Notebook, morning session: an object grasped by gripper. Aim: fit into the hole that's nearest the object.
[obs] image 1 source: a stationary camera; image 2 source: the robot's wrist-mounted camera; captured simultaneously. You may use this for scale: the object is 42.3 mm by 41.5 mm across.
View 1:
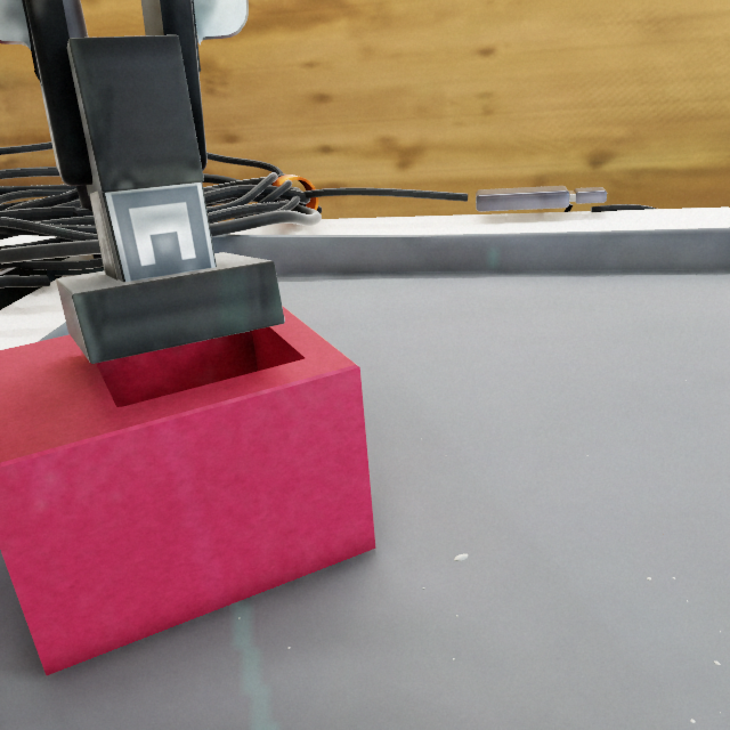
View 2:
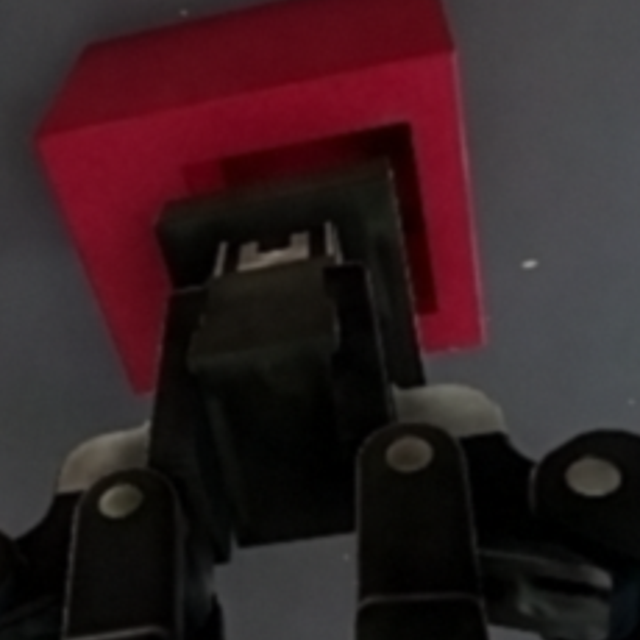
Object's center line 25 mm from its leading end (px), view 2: (293, 337)
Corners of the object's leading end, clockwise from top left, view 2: (165, 200), (389, 153), (421, 354), (218, 388)
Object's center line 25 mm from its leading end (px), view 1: (149, 221)
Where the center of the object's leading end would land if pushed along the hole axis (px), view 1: (176, 359)
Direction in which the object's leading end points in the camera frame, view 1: [0.12, 0.96, 0.26]
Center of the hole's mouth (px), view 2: (314, 242)
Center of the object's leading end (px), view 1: (171, 330)
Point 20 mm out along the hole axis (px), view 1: (175, 271)
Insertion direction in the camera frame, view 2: [0.08, -0.63, 0.77]
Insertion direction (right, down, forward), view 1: [0.08, 0.91, 0.42]
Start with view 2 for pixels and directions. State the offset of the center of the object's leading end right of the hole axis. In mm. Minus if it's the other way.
-3.2
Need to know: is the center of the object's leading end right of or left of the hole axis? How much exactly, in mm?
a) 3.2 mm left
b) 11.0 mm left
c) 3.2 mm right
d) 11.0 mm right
a
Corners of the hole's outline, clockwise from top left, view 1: (87, 343), (248, 307), (305, 358), (112, 409)
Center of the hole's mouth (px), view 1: (190, 350)
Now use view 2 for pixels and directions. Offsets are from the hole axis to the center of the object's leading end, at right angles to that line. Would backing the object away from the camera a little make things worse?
Yes
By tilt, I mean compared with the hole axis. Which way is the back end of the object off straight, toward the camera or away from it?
Toward the camera, by 10°.
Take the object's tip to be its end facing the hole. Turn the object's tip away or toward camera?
toward
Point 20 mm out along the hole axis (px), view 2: (313, 299)
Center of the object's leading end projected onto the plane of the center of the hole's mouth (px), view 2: (298, 259)
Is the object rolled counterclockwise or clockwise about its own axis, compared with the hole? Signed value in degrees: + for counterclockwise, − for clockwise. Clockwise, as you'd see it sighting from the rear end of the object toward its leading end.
0
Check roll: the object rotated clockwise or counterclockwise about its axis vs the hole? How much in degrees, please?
0°
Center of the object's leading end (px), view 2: (297, 279)
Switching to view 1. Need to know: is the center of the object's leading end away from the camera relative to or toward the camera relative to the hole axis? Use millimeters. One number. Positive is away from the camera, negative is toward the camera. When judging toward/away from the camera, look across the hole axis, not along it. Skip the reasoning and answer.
-3.8
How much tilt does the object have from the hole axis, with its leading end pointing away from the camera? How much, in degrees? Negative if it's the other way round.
-10
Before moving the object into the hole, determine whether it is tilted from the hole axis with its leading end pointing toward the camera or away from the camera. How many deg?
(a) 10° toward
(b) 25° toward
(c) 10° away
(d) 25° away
a
